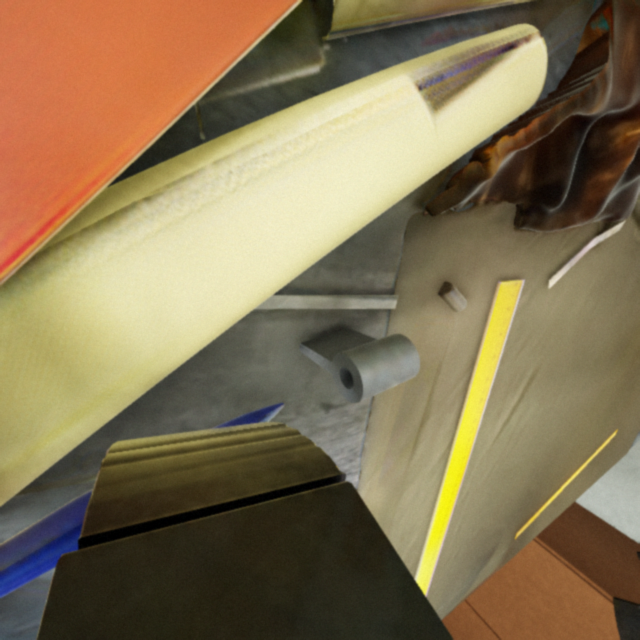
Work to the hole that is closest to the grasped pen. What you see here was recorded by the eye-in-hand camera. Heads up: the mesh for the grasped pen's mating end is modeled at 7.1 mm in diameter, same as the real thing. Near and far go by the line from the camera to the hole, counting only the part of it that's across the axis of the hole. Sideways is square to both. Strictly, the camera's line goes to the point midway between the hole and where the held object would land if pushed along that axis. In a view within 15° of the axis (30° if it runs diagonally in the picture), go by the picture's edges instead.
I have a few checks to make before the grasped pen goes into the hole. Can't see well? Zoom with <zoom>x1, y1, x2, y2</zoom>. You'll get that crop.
<zoom>200, 320, 390, 510</zoom>
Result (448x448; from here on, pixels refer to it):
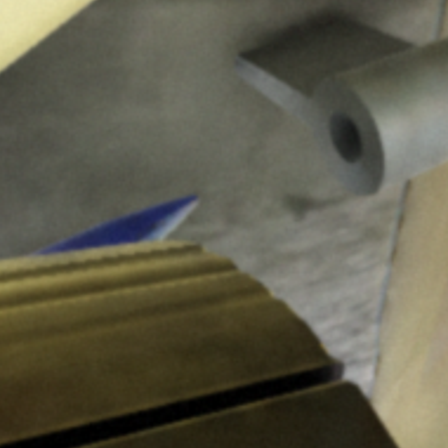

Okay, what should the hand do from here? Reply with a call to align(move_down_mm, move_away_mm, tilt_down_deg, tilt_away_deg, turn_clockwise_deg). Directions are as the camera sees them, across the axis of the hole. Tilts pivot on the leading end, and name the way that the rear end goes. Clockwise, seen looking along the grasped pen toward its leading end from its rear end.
align(-0.3, -0.2, -6, 27, 0)
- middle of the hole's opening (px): (345, 137)
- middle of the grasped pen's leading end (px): (195, 198)
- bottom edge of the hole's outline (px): (355, 163)
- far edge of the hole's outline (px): (332, 142)
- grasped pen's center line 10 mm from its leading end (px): (149, 225)
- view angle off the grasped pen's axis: 44 degrees
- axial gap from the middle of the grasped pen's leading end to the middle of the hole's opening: 27.3 mm
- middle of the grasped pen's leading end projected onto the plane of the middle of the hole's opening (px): (345, 139)
